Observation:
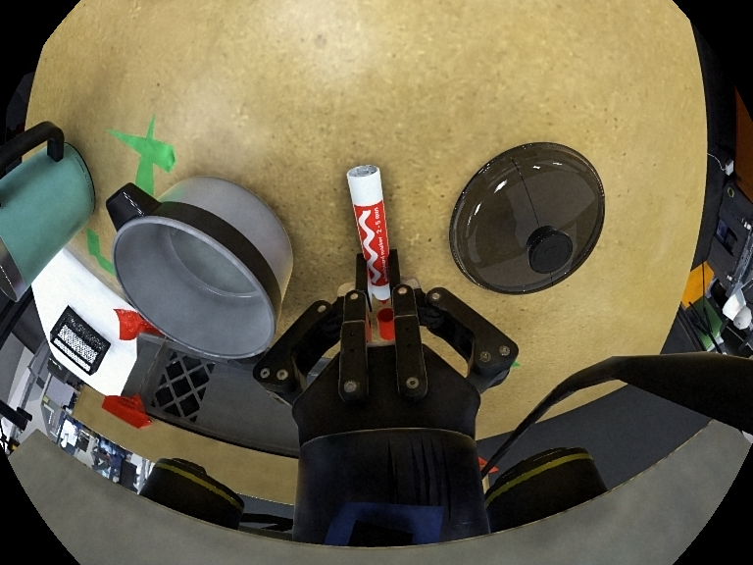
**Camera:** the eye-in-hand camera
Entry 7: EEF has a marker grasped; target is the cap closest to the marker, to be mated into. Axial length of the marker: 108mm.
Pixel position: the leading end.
[384, 302]
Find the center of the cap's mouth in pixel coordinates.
[386, 315]
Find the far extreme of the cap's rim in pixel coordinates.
[385, 309]
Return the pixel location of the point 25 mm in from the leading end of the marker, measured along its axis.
[380, 279]
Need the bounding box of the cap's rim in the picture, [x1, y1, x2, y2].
[378, 309, 394, 321]
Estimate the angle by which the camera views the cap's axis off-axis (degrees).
40
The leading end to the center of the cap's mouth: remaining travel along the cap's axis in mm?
12 mm
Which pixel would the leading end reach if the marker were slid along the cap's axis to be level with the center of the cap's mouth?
[386, 312]
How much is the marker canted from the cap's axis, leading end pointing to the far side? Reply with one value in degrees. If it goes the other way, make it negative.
1
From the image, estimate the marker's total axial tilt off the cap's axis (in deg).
1
